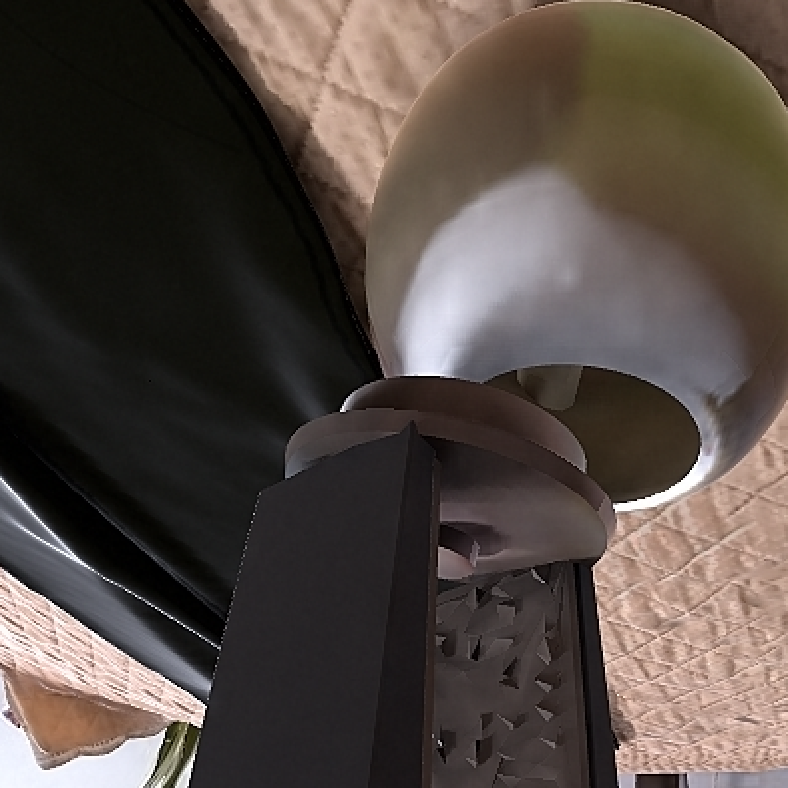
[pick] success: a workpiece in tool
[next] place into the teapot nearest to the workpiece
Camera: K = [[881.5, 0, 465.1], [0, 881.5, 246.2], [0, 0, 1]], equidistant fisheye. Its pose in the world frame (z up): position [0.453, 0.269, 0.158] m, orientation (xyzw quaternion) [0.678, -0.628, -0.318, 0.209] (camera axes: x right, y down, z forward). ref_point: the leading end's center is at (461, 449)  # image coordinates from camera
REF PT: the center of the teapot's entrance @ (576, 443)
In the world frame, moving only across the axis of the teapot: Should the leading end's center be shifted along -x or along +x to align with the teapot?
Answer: -x
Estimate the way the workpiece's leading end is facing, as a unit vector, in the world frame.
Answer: [0.05, -0.04, -1.00]
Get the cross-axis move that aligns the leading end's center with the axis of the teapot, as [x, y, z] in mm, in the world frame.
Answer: [-11.7, -16.4, 0.0]
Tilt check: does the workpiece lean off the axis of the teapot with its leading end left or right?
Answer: Right
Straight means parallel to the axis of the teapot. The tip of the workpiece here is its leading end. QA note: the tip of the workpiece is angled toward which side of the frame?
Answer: Right
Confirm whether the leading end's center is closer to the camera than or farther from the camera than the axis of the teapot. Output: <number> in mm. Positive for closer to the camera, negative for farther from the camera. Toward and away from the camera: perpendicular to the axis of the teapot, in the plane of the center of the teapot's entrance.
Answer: +11.2
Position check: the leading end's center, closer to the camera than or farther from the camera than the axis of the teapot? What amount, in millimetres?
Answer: Closer, 11.2 mm
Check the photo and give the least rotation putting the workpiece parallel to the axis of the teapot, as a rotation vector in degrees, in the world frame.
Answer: [2, 3, 0]
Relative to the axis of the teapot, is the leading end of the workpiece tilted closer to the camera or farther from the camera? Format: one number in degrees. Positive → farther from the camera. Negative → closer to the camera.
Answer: -3
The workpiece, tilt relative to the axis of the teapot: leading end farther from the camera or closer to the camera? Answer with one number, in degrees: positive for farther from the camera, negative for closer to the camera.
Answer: -3
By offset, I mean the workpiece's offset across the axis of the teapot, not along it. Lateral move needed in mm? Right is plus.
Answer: 16.7 mm
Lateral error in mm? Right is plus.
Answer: -16.7 mm
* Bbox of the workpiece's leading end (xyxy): [340, 375, 586, 508]
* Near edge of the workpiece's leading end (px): (463, 379)
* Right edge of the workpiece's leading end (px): (585, 473)
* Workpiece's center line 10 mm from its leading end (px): (445, 512)
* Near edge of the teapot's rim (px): (594, 366)
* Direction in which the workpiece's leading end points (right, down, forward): [0.21, -0.71, 0.67]
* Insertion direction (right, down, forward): [0.17, -0.68, 0.71]
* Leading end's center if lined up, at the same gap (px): (568, 506)
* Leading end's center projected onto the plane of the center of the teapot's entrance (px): (474, 385)
